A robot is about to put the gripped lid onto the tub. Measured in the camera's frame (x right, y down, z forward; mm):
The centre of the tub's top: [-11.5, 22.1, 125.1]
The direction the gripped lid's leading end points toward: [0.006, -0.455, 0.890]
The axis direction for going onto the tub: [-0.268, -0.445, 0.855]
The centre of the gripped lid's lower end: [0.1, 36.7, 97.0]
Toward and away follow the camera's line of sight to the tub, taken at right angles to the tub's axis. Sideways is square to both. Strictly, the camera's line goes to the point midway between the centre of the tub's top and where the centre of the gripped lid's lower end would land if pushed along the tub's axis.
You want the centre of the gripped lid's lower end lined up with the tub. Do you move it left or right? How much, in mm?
Left, 2.6 mm

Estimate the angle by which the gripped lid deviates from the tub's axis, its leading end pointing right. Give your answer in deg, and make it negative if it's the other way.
15

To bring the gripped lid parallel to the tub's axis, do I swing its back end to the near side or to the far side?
Far side
